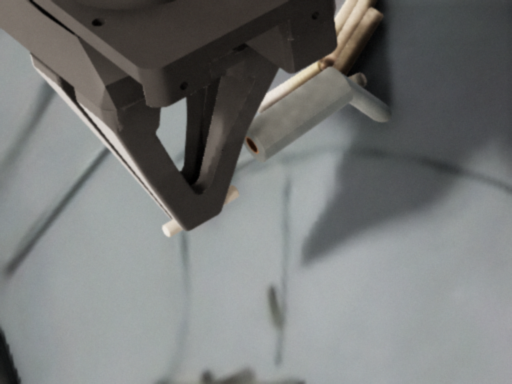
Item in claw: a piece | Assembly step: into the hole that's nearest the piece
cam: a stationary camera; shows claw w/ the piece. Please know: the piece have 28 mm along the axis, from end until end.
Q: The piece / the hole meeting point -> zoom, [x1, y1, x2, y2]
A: [150, 120, 310, 280]
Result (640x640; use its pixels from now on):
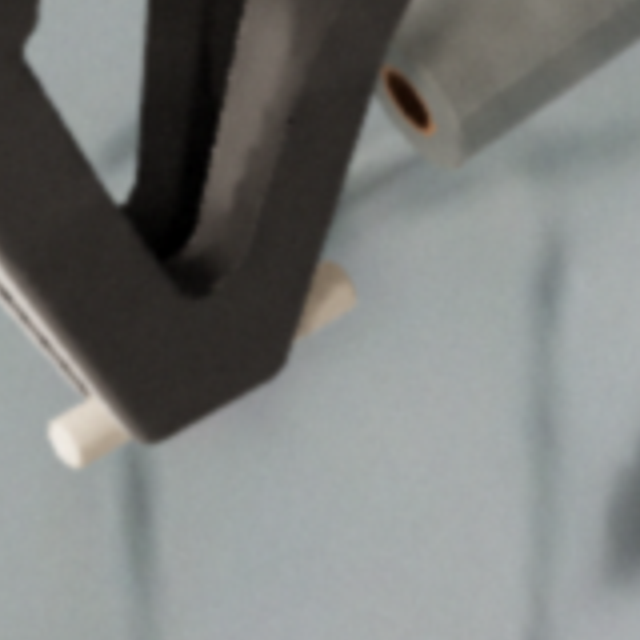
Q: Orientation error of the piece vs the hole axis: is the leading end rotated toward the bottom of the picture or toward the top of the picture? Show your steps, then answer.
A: Leading end at [343, 281]
20 mm back along its center line: [144, 399]
If it were straight, that would be at [149, 417]
The difference has a component of 18.1 px toward the top of the picture
At about 12.4 px/mm, that's 18.1 / 12.4 = 1.5 mm
Its rear end leans asin(1.5 / 20) = 4° that way, so its leading end points toward the bottom of the picture
So: down
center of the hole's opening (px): [407, 100]
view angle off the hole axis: 72°
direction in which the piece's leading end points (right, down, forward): [0.80, -0.47, 0.37]
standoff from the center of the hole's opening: 12.6 mm
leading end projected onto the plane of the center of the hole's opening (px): [463, 197]
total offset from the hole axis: 9.5 mm
